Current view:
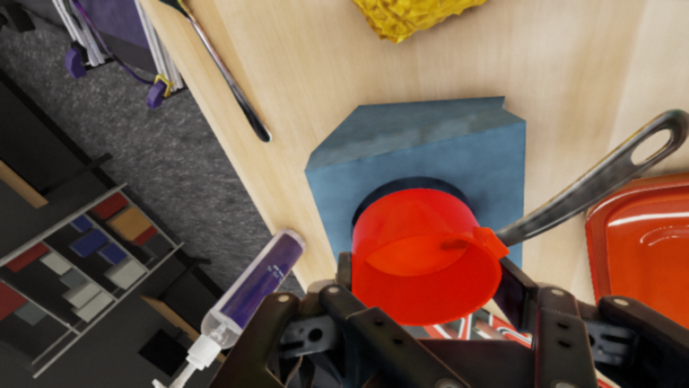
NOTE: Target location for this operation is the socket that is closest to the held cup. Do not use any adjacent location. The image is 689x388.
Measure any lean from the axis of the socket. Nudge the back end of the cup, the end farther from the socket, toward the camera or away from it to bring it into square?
Toward the camera
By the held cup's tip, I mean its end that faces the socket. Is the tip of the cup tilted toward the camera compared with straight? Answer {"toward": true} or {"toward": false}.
{"toward": true}
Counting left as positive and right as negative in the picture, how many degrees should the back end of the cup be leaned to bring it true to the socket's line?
-3°
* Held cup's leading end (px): (412, 235)
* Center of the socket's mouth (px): (412, 232)
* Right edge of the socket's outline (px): (475, 216)
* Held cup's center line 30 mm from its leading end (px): (421, 277)
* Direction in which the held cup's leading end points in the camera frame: [0.04, -0.59, 0.81]
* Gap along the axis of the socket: 4.6 mm
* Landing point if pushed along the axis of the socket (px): (411, 231)
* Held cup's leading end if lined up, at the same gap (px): (413, 237)
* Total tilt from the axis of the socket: 8°
